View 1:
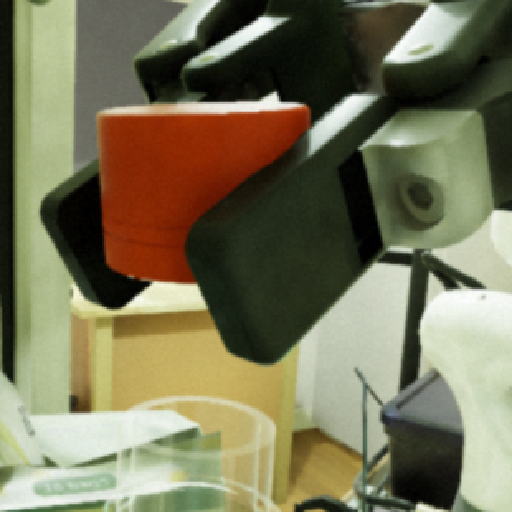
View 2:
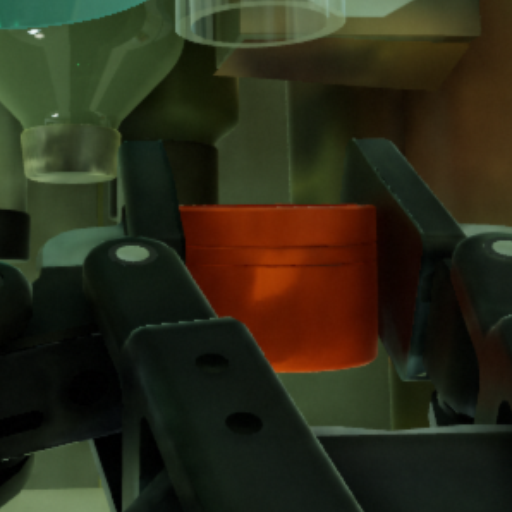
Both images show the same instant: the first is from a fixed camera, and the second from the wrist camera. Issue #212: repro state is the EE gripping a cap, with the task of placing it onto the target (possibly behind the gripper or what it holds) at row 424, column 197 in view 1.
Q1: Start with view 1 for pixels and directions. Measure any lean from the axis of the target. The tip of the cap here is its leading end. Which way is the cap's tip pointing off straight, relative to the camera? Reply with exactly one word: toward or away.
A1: away
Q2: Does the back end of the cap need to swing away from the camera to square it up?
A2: Yes
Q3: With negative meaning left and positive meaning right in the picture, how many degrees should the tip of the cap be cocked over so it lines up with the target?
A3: -5°
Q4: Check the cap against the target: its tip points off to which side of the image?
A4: Right
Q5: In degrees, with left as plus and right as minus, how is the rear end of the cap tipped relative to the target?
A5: +5°
